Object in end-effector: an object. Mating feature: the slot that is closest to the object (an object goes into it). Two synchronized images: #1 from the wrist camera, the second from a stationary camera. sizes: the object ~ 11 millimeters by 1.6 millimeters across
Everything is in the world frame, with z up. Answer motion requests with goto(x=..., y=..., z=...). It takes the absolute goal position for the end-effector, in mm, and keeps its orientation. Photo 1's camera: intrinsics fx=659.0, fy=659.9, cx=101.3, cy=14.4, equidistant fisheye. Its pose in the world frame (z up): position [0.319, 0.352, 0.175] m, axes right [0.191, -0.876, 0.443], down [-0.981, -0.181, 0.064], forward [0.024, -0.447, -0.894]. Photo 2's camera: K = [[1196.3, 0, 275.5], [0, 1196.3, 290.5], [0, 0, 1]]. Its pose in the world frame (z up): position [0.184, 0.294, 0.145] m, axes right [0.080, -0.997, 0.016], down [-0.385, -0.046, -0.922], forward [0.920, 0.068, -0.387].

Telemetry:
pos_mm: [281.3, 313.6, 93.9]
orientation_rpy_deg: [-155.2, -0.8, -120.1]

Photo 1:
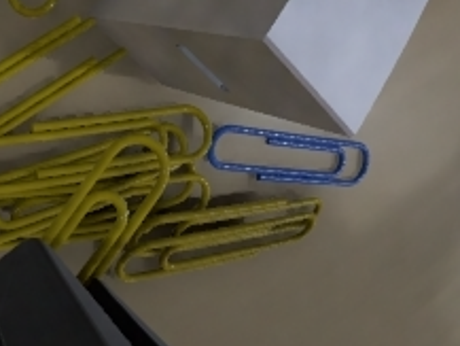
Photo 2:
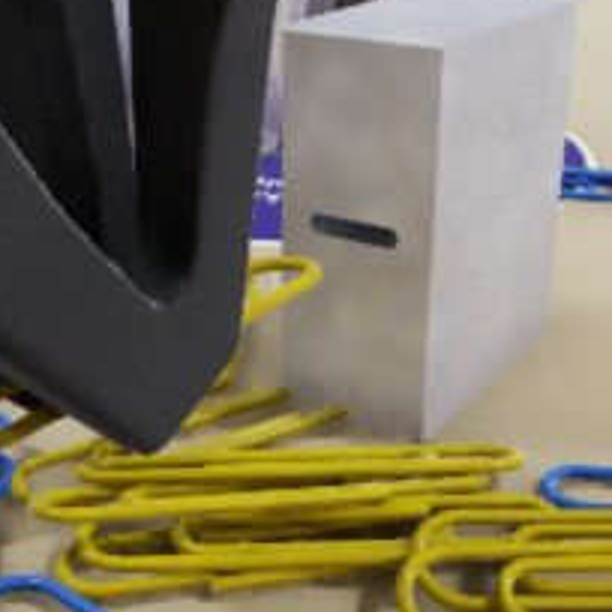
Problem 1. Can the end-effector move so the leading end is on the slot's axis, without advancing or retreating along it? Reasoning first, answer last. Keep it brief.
Now at [281.3, 313.6, 93.9]
Move by [0.1, 0.3, -0.2]
x: 281.3 + 0.1 = 281.4
y: 313.6 + 0.3 = 313.9
z: 93.9 - 0.2 = 93.7
=> goto(x=281.4, y=313.9, z=93.7)

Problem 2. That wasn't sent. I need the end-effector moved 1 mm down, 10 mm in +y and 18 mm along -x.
goto(x=263.3, y=323.6, z=92.9)
